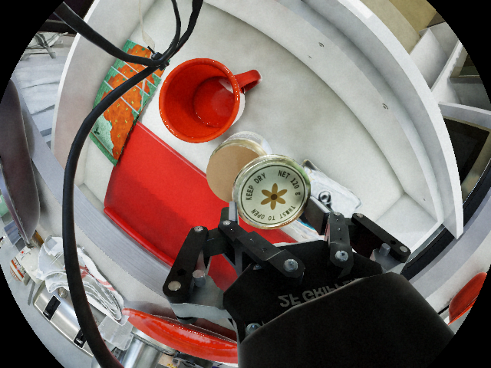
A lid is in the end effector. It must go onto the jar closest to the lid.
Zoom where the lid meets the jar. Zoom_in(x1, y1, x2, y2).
zoom_in(160, 100, 380, 320)
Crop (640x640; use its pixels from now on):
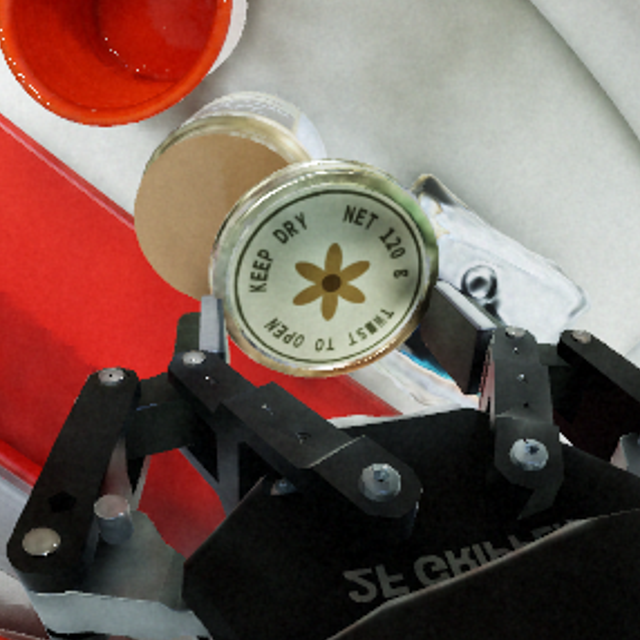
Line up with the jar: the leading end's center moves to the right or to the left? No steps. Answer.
left
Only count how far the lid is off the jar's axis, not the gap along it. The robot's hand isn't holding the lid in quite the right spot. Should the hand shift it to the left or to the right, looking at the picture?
It should shift it to the left.
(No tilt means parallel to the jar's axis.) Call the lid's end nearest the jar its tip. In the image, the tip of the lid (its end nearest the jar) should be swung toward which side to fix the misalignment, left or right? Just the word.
right
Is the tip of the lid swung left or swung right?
It's swung left.
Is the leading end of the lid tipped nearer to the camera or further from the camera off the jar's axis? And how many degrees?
5 degrees further
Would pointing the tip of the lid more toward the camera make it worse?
No
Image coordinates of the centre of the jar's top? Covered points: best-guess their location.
(222, 225)
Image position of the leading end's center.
(325, 271)
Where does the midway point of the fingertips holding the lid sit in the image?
(322, 309)
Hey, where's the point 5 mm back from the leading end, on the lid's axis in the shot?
(329, 278)
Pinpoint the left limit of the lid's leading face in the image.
(210, 254)
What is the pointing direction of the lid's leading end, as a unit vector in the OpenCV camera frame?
[-0.07, -0.38, 0.92]
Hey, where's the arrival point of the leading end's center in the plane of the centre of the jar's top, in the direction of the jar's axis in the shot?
(325, 243)
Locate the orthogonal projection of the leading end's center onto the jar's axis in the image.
(210, 251)
